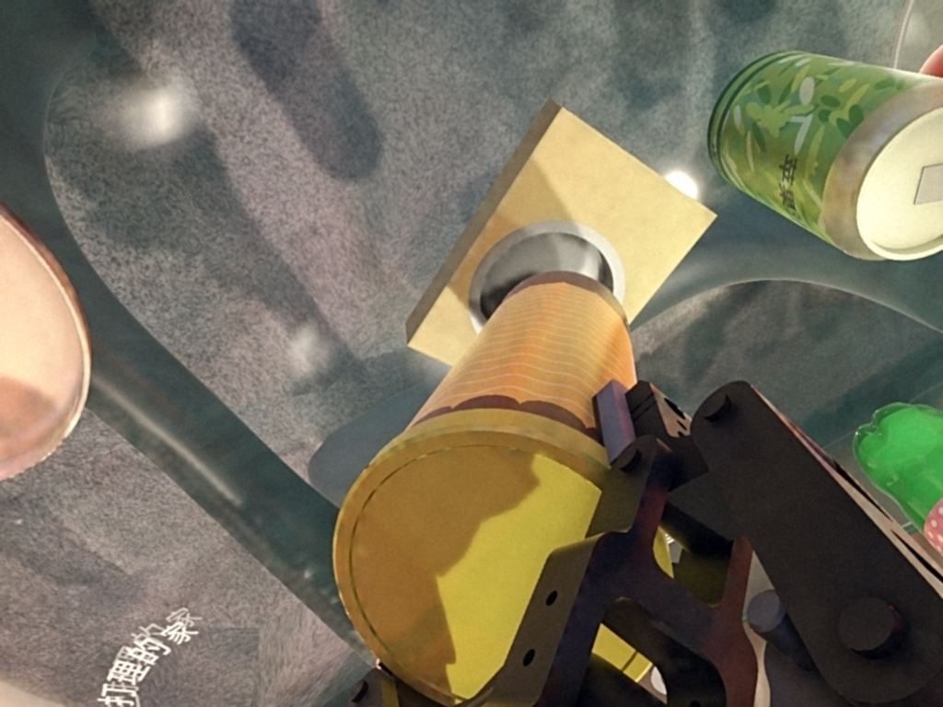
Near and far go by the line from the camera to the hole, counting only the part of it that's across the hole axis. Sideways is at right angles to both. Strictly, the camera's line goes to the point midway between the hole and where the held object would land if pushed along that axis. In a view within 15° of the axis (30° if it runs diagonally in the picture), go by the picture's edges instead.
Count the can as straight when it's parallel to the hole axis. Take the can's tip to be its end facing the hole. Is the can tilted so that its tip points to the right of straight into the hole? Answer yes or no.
yes

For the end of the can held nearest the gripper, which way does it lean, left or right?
left

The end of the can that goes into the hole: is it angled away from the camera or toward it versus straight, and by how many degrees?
Away from the camera, 22°

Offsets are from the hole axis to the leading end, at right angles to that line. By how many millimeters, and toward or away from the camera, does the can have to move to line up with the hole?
12 mm toward the camera.

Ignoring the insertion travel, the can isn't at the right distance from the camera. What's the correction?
Bring it closer to the camera.
